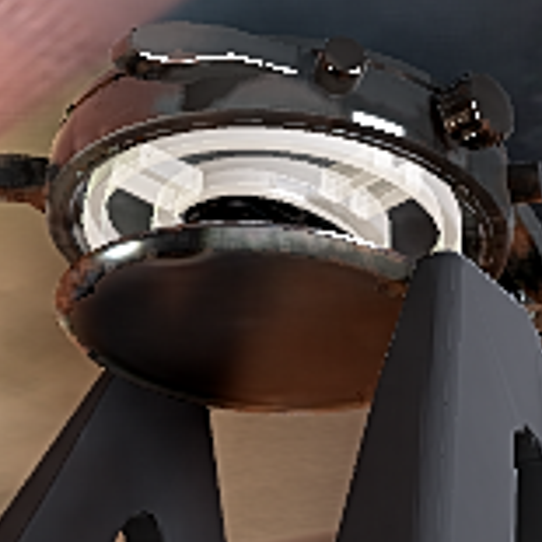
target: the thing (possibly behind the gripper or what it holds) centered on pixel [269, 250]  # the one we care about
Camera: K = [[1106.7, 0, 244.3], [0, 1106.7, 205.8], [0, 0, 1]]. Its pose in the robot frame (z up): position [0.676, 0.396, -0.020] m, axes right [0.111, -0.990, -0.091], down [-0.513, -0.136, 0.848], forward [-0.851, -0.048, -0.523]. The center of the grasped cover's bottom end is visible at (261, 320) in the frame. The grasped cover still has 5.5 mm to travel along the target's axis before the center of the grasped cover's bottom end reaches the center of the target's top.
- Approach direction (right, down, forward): [0.09, -0.85, 0.52]
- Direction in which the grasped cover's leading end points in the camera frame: [0.08, -0.85, 0.52]
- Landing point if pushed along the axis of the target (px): (266, 269)

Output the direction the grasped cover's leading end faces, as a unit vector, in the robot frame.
[0.00, 0.01, -1.00]

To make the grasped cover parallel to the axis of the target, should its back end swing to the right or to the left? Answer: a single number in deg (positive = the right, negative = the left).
-1

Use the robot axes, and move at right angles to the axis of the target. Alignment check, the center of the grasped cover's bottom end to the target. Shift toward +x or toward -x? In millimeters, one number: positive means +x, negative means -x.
+4

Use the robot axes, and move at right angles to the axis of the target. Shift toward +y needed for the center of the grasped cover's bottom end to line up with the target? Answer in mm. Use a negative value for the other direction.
0

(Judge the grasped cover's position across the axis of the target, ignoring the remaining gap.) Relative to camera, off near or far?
Far

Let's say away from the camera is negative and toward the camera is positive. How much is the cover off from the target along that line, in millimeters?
-4 mm

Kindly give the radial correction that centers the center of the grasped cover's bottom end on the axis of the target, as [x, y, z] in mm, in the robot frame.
[3.9, 0.2, 0.0]
